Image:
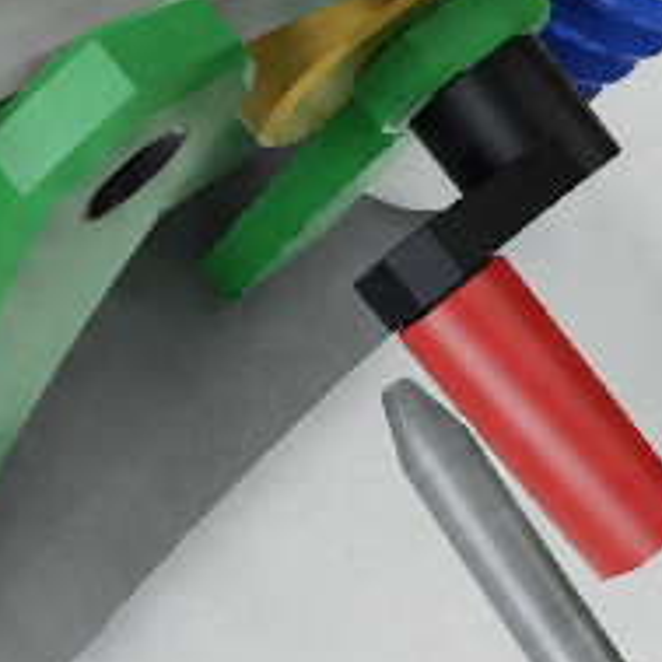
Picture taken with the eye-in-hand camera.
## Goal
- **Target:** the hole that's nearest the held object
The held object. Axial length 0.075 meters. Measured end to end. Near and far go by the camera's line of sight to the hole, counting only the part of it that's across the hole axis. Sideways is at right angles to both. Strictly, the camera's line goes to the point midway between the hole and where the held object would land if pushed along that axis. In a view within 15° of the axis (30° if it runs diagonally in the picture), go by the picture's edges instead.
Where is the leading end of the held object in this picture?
(395, 388)
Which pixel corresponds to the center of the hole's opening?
(134, 174)
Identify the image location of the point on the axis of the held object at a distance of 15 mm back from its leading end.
(498, 545)
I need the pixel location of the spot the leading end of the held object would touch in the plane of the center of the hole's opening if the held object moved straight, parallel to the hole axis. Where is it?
(187, 131)
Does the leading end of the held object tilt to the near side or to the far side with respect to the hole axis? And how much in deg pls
25° to the far side
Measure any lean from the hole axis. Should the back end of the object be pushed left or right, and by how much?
Right, 7°
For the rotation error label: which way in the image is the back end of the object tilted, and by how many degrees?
Left, 7°
